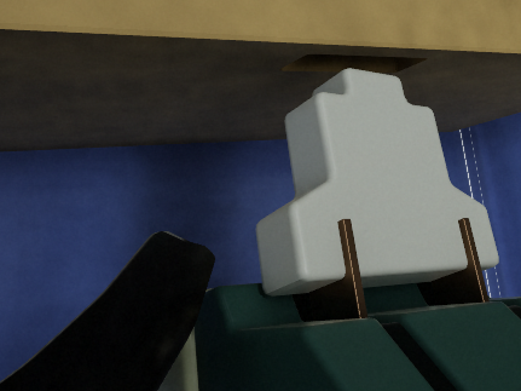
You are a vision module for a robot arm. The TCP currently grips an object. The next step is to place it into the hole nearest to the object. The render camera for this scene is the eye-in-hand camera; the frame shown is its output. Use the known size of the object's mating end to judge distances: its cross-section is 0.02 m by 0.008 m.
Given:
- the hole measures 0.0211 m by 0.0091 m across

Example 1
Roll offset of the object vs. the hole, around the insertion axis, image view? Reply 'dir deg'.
cw 8
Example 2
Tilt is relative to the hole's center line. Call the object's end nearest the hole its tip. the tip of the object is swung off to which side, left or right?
left
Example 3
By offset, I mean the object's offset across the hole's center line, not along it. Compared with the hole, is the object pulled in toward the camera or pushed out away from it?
Pulled in
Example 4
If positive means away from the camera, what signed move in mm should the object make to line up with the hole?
+9 mm
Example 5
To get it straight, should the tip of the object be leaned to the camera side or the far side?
Lean it 12° to the camera side.
